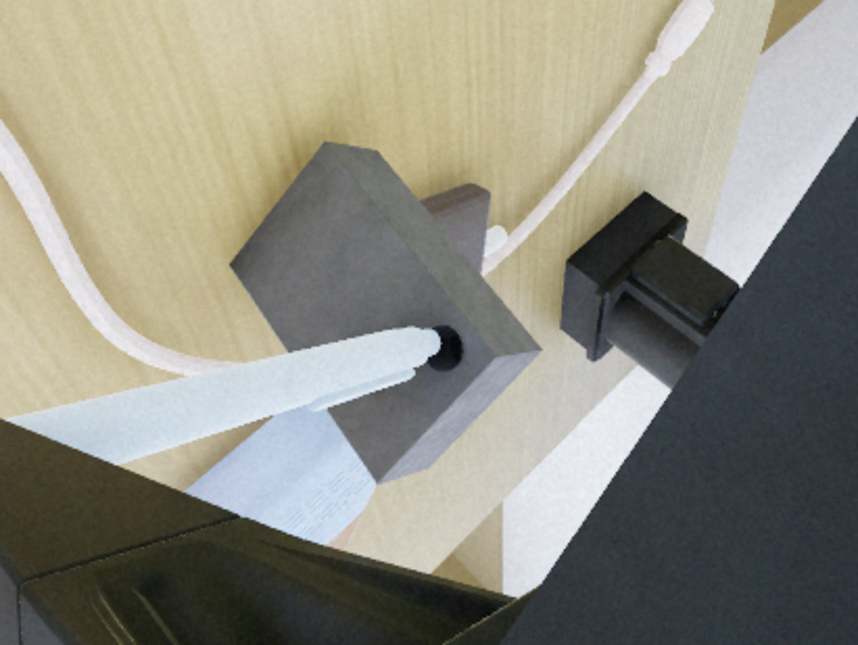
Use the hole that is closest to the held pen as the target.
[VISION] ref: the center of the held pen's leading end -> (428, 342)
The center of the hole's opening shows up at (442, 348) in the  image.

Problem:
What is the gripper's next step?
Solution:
Tilt the held pen's back end 4° toward the top of the picture and 5° to the far side, pivoting on its leading end. Shift the held pen 2 mm toward the bottom of the picture and 3 mm to the near side. Then slide it straight in.

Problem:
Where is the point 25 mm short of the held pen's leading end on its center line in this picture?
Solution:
(376, 356)

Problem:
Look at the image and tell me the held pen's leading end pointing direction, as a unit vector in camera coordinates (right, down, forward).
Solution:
[0.45, 0.03, 0.89]

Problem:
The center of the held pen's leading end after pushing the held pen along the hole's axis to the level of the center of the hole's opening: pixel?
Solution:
(432, 341)

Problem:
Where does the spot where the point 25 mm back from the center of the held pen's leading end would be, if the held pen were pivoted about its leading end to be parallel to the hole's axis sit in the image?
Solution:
(366, 349)
